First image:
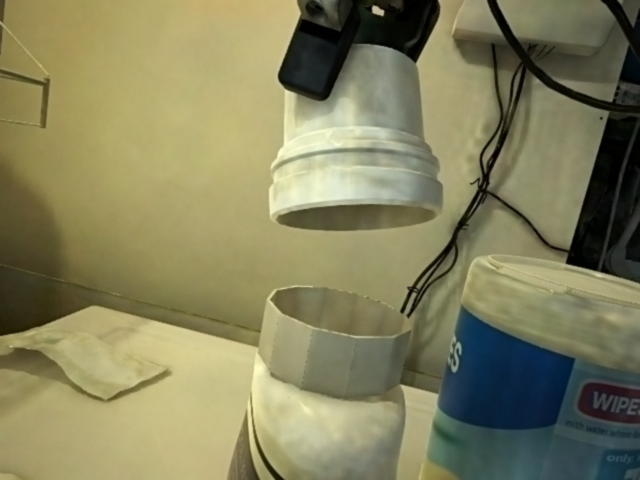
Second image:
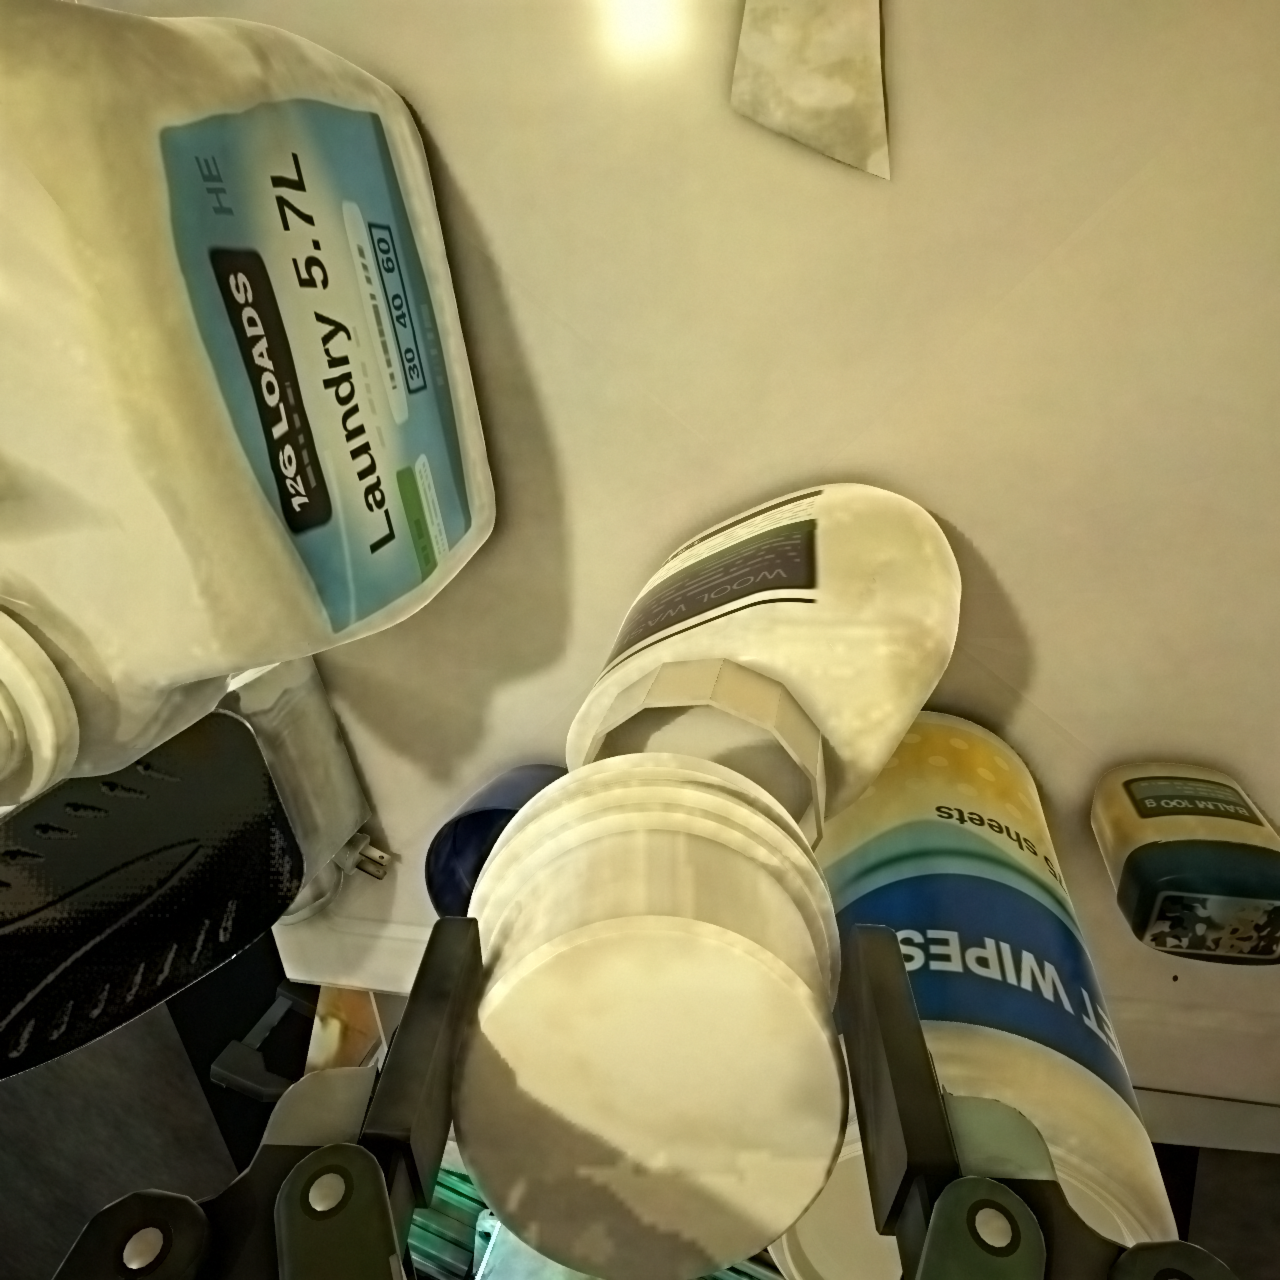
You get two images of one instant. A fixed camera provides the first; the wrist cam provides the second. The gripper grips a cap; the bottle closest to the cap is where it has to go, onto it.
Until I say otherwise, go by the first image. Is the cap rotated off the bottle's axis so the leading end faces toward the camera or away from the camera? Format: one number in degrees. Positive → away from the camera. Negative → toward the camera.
-15

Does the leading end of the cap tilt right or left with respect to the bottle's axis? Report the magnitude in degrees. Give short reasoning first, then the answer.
Leading end at (354, 219)
50 mm back along its center line: (351, 107)
If it were straight, that would be at (378, 100)
The difference has a component of 25.7 px left
At about 2.36 px/mm, that's 25.7 / 2.36 = 10.9 mm
Its tail end leans asin(10.9 / 50) = 13° that way, so its leading end points right
=> 13° right

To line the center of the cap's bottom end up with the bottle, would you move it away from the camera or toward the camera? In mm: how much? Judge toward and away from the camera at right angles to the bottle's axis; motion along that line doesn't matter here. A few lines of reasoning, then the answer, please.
The first image: leading end at (354, 219), bottle at (339, 307)
The second image: leading end at (649, 912), bottle at (695, 810)
Let g be the gap along the axis, d the offset away from the first image's camera, and s the offset to the right in the first image
s ≈ -0.8 mm
In the first image it looks 37.8 mm out along the axis: 0.95 g + 0.3 d = 37.8
In the second image it looks -2.7 mm across the axis (right is positive): 0.92 d + 0.4 s = -2.7
Solving: g = 40.6 mm, d = -2.6 mm
=> 2.6 mm away

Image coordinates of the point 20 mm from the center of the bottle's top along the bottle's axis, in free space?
(347, 264)

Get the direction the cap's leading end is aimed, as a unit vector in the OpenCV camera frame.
[0.02, 0.99, -0.12]

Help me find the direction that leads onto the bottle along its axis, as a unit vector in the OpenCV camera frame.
[-0.18, 0.97, 0.16]

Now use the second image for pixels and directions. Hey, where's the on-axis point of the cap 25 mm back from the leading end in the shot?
(649, 973)

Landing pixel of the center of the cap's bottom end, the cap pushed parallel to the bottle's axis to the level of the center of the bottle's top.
(685, 808)

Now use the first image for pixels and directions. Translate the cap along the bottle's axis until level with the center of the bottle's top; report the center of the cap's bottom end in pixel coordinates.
(336, 309)
